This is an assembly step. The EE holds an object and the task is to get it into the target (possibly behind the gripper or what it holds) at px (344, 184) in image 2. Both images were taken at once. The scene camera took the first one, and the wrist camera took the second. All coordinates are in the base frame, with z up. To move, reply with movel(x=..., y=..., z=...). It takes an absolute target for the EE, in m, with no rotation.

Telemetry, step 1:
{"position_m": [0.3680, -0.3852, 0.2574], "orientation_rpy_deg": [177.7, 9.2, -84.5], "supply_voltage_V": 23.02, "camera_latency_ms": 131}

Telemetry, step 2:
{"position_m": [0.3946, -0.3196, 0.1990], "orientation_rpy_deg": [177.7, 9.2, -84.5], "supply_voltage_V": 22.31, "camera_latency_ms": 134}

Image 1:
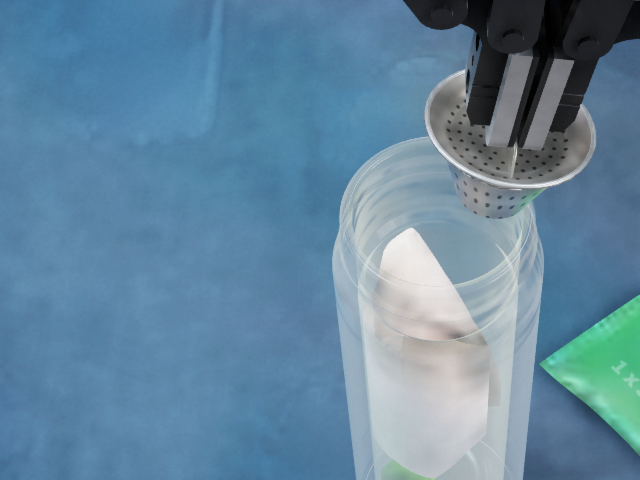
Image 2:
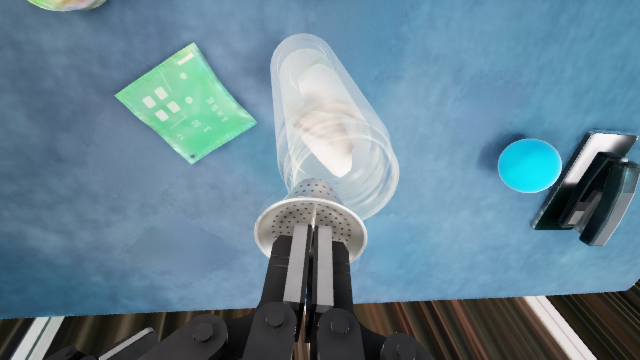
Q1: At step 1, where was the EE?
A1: [0.3680, -0.3852, 0.2574]

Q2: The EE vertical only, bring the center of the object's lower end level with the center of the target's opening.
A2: movel(x=0.3946, y=-0.3196, z=0.1941)
